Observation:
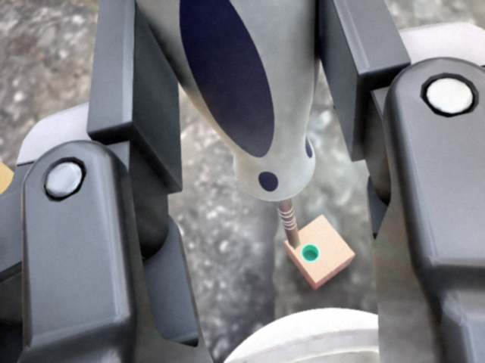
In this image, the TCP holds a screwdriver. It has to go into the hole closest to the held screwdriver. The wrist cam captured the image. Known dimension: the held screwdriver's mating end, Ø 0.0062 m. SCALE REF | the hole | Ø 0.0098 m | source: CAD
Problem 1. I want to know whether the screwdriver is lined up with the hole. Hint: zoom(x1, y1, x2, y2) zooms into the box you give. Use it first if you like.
zoom(250, 200, 350, 300)
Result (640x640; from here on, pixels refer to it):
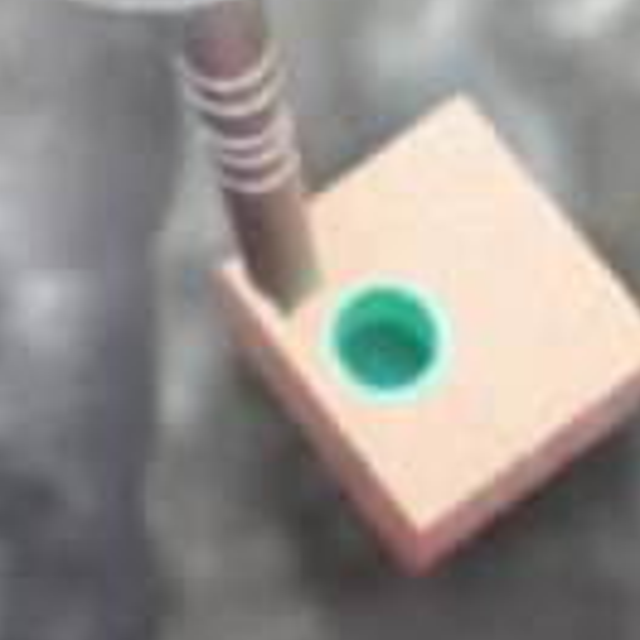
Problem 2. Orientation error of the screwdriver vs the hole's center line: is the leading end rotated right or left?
right
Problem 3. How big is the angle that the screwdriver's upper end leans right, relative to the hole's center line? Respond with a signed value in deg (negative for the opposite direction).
-2
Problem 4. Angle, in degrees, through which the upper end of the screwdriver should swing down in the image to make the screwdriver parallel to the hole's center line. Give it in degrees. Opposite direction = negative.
4
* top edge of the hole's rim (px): (382, 286)
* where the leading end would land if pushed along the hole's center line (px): (297, 343)
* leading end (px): (292, 306)
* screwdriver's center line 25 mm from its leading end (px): (271, 224)
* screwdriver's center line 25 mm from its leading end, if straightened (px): (285, 246)
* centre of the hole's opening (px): (385, 338)
